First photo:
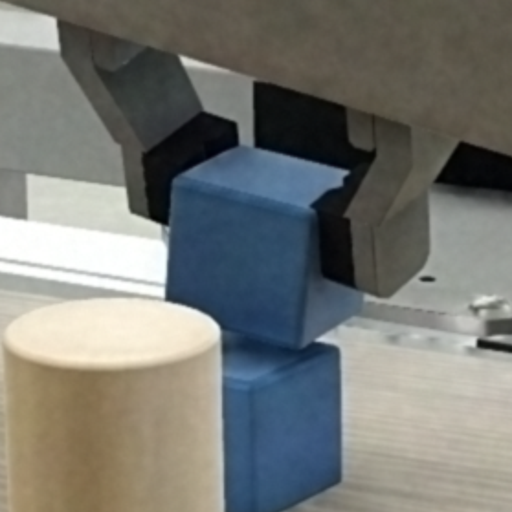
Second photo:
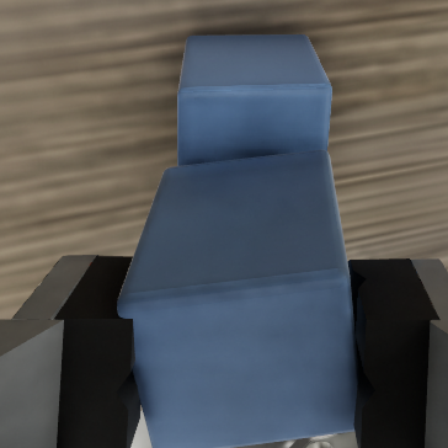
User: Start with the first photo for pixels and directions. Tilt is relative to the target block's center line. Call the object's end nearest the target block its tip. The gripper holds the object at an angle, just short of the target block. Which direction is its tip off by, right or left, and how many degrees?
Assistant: Left, 6 degrees
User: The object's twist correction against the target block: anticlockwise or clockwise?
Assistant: The twist correction is clockwise.
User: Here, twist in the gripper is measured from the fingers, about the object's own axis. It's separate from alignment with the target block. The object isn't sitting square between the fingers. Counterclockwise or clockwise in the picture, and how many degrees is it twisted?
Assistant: Counterclockwise, 9°
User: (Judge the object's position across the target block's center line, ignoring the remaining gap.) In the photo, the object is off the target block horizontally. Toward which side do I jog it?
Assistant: The left side
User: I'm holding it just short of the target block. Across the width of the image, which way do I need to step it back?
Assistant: To the left.
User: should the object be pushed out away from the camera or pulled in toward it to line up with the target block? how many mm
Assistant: pulled in toward the camera, 7.6 mm
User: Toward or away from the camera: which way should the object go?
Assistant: Toward the camera
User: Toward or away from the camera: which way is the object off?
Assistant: Away from the camera
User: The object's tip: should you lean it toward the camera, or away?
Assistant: toward
